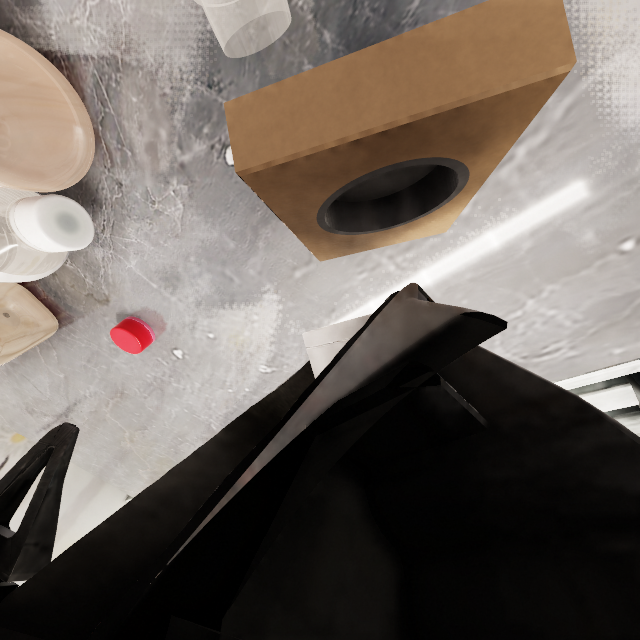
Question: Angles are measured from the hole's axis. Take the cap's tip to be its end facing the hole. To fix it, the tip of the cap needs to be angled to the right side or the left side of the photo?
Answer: It needs to be angled to the right side.
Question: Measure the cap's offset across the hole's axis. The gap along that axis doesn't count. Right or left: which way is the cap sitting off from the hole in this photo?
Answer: left
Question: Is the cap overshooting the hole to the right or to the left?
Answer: left
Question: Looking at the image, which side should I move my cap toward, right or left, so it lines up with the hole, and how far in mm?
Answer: Right, 15.3 mm
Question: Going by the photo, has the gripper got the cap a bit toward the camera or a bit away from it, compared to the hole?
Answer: A bit away from the camera, 7.6 mm.
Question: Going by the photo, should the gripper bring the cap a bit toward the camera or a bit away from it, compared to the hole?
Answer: A bit toward the camera, 7.6 mm.
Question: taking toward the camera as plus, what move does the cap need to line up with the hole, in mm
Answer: +7.6 mm
